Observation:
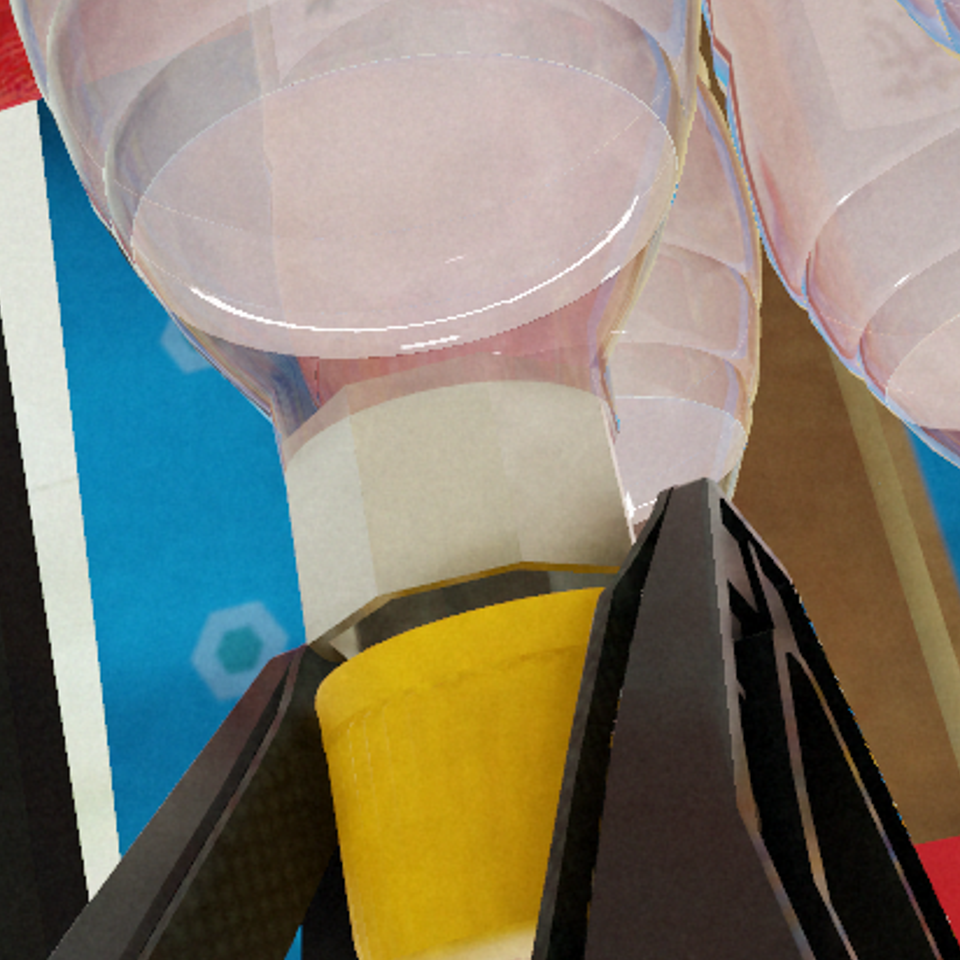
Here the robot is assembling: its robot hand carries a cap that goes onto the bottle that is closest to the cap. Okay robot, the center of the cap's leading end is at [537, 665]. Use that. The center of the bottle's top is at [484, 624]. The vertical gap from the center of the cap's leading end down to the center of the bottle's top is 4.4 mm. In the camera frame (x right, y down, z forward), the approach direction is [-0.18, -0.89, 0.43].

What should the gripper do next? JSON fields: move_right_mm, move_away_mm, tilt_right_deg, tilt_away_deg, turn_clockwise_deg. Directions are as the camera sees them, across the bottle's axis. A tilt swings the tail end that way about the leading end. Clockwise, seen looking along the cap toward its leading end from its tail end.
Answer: {"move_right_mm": -3.2, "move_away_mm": 2.6, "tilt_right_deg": 0, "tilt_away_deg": 1, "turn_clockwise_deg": 0}
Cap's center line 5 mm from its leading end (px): [551, 735]
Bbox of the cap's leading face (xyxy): [315, 583, 755, 731]
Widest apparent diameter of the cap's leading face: 450 px
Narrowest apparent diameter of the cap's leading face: 121 px
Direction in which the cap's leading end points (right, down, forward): [-0.18, -0.88, 0.44]
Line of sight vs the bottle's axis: 74°
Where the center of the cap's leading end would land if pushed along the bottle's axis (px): [525, 605]
